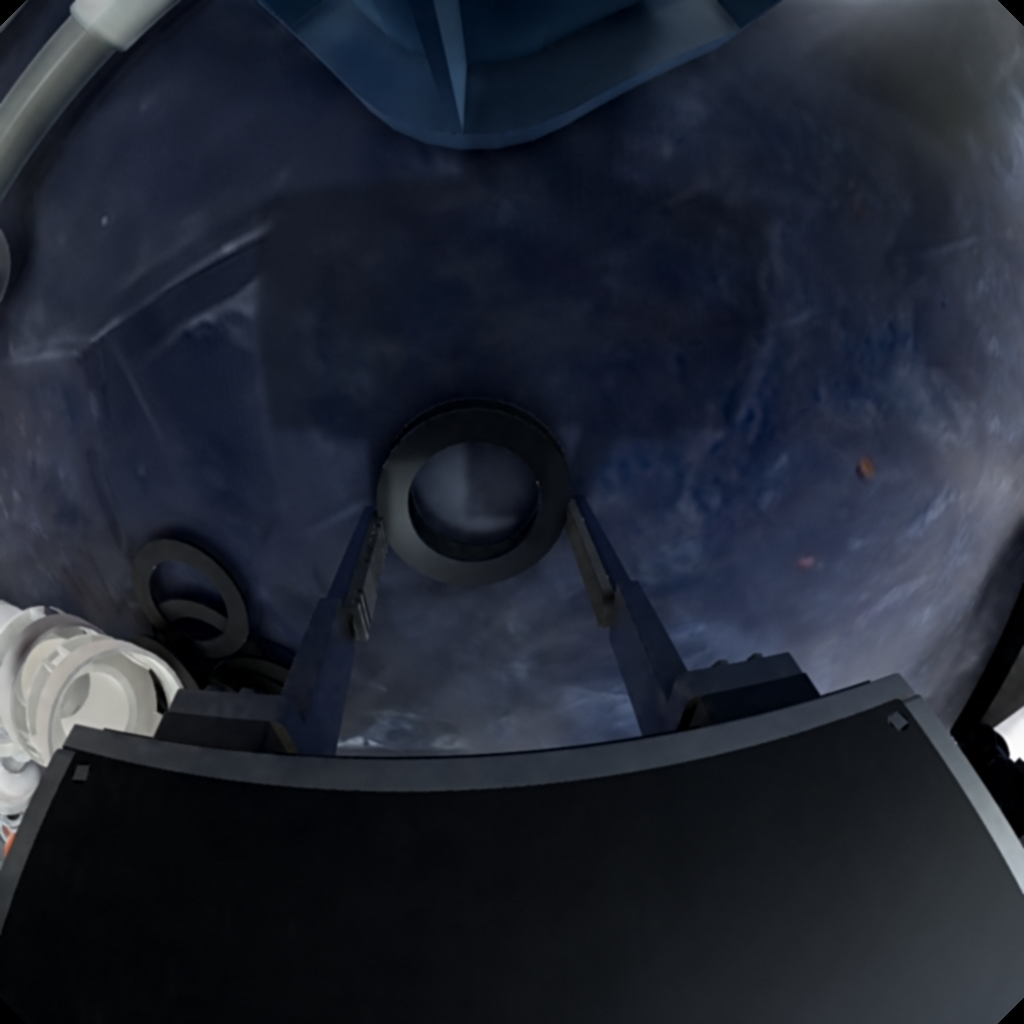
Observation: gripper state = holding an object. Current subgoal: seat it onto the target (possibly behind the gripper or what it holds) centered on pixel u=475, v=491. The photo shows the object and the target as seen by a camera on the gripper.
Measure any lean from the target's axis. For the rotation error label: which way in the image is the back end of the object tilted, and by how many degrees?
Right, 5°

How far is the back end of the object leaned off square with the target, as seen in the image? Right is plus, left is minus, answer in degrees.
5°

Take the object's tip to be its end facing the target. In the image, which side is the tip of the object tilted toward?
Left

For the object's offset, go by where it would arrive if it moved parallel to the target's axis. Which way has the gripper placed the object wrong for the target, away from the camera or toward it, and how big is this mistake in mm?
Away from the camera, 1.9 mm.
